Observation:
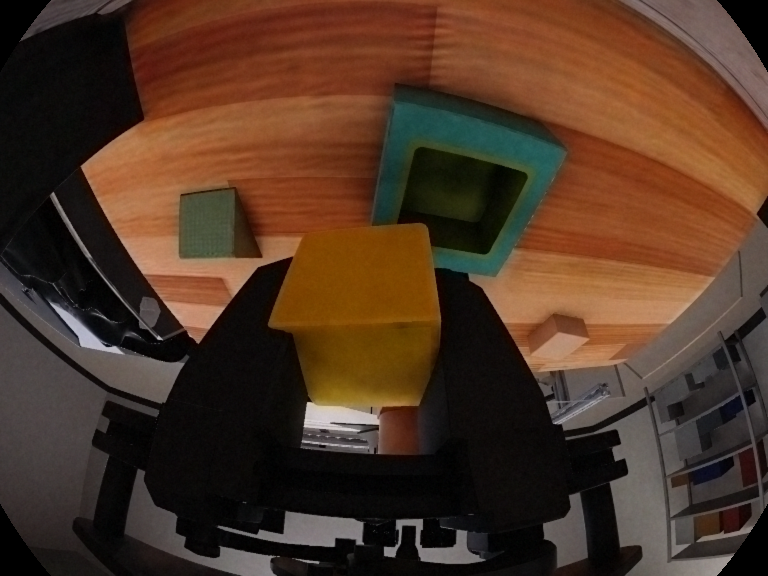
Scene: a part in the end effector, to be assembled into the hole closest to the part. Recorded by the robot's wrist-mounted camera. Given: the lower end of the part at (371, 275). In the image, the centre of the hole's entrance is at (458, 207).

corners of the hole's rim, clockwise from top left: (415, 145), (529, 173), (487, 255), (393, 240)
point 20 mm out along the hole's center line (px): (469, 255)
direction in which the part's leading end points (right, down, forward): [0.03, -0.68, 0.73]
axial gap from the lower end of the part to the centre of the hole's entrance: 23 mm
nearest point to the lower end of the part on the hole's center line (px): (470, 262)
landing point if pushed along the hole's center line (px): (376, 219)
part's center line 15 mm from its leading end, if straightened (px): (367, 325)
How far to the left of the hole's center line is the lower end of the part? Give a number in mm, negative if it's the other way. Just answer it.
+25
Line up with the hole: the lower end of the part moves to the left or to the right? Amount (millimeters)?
25 mm right
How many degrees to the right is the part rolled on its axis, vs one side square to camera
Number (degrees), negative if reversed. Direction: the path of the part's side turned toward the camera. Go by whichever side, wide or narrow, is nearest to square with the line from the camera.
-12.3
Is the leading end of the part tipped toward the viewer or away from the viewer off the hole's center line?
away
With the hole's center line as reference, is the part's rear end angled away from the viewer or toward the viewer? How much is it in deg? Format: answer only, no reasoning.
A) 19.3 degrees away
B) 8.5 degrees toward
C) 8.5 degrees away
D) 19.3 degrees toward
B
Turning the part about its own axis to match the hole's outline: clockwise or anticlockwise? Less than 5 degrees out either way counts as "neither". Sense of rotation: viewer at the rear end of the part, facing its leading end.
clockwise
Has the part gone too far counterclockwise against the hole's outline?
Yes
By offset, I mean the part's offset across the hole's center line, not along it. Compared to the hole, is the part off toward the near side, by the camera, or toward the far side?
Toward the far side, 3 mm.
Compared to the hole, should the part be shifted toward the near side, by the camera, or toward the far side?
Toward the near side, 3 mm.
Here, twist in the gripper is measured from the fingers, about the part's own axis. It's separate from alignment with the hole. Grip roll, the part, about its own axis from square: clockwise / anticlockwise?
anticlockwise
